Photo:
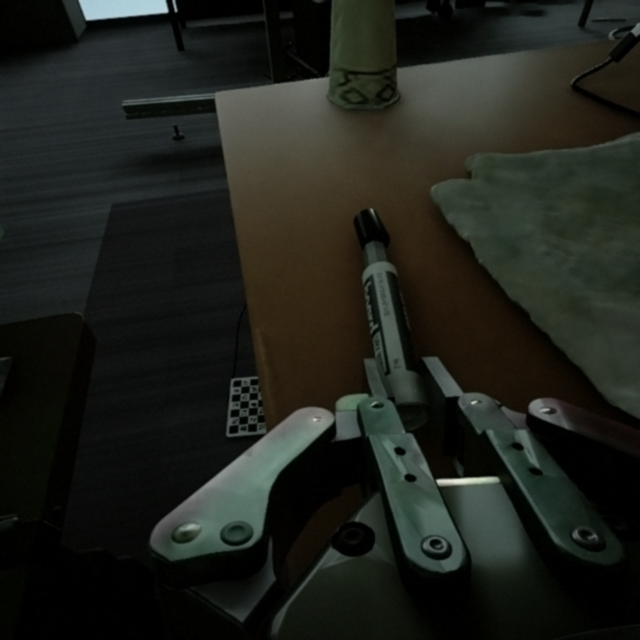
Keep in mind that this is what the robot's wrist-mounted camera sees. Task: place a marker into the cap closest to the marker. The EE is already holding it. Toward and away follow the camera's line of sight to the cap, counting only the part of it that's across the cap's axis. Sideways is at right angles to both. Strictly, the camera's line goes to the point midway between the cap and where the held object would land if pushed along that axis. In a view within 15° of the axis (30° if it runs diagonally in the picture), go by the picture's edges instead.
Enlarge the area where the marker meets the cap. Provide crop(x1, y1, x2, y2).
crop(330, 200, 430, 300)
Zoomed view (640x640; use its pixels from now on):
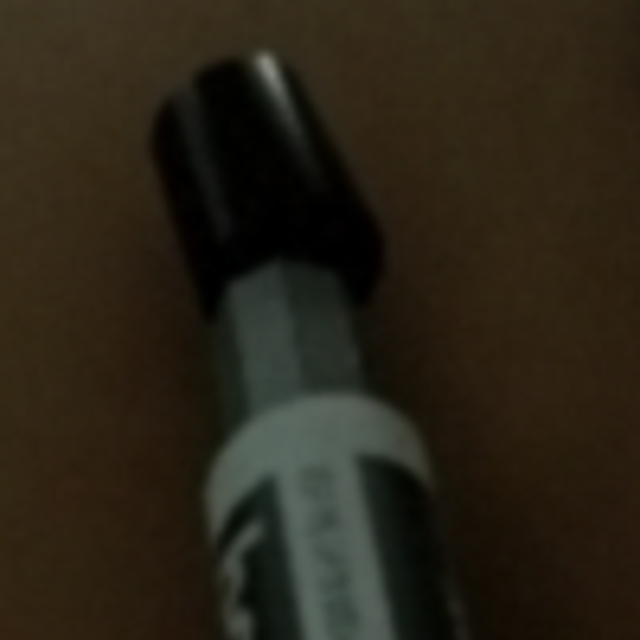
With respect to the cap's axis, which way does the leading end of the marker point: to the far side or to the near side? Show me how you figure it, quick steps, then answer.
If it were straight, the marker would be seen about 41° from end-on
It's seen about 33° from end-on
Its tail end leans 41 - 33 = 8° to the near side, so its leading end points to the far side
=> far side
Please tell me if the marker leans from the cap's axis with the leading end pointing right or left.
right
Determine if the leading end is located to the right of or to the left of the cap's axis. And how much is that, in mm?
left, 2.2 mm
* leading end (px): (285, 322)
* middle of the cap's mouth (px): (293, 279)
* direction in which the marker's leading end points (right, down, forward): [-0.01, -0.66, 0.75]
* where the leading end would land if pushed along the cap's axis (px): (275, 298)
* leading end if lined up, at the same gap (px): (304, 303)
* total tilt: 11 degrees
